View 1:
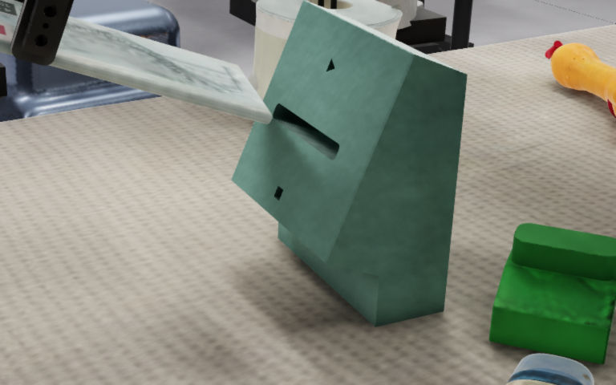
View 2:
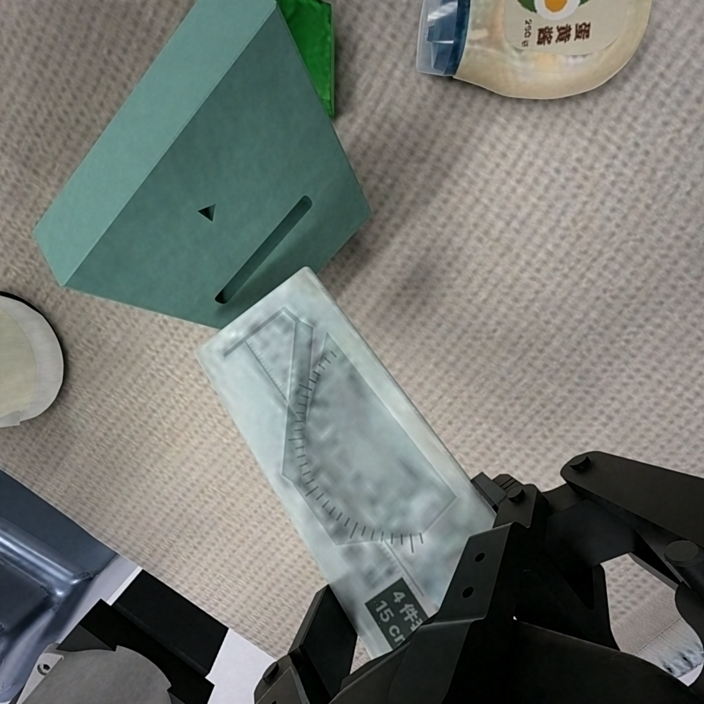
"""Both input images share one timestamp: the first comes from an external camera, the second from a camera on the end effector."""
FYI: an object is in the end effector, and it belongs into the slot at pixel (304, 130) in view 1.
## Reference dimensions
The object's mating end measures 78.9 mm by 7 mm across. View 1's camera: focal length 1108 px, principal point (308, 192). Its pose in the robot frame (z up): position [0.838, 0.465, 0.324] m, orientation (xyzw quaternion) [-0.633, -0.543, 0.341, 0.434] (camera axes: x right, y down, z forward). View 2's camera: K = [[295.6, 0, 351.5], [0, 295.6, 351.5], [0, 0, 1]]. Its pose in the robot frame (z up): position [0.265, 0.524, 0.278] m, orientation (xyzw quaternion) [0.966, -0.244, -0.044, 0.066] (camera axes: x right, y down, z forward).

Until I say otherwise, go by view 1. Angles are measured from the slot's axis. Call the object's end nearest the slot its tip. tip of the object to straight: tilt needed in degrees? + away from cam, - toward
+6.8°
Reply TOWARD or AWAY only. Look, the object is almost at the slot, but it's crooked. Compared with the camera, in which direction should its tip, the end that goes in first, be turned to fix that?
AWAY
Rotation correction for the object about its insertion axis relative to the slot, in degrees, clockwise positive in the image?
-8.2
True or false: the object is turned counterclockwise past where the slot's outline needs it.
False
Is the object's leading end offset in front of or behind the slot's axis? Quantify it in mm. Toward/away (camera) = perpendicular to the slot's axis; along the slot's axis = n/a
23.3 mm behind
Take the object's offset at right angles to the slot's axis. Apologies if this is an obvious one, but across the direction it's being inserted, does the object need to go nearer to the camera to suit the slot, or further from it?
nearer
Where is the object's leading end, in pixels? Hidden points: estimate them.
(254, 93)
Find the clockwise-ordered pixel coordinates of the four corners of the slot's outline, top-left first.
(277, 102), (340, 145), (333, 161), (271, 117)
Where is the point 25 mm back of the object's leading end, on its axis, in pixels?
(216, 83)
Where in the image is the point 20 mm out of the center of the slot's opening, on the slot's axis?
(276, 121)
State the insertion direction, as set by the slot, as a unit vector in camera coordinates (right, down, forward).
[0.81, 0.22, 0.55]
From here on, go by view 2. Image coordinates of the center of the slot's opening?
(263, 252)
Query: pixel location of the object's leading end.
(251, 309)
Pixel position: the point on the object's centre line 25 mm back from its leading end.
(274, 344)
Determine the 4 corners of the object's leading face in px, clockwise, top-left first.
(191, 350), (305, 263), (309, 268), (199, 352)
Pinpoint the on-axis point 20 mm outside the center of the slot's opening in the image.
(282, 273)
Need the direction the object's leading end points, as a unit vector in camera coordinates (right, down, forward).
[-0.57, -0.78, 0.25]
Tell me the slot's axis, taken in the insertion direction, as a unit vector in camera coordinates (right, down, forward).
[-0.64, -0.70, 0.32]
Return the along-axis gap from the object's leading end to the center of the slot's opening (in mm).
27.0
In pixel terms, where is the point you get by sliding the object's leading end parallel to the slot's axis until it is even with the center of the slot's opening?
(226, 278)
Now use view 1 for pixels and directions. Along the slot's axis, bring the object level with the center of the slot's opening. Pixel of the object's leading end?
(290, 105)
